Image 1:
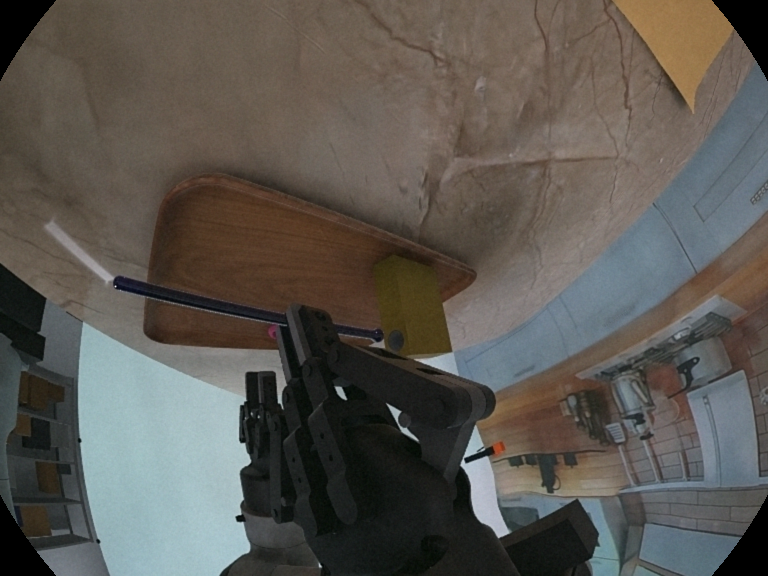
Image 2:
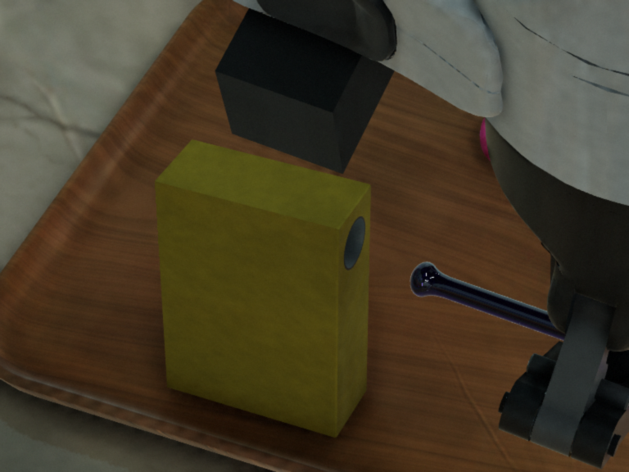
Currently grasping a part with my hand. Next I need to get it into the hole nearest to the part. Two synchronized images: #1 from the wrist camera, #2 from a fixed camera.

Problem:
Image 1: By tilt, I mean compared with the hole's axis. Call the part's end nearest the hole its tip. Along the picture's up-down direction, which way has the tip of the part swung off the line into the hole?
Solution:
Downward
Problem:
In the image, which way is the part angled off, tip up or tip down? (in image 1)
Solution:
Tip down
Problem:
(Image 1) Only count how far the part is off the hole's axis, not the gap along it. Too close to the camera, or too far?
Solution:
Too close.
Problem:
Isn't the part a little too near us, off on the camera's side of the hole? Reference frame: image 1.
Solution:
Yes
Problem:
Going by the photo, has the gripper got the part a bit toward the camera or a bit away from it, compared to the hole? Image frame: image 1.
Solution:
A bit toward the camera, 4.0 mm.
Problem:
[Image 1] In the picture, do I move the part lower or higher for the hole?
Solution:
Move it lower in the picture.
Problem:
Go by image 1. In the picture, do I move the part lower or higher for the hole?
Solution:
Move it lower in the picture.
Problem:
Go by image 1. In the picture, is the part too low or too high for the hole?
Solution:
It's too high in the picture.
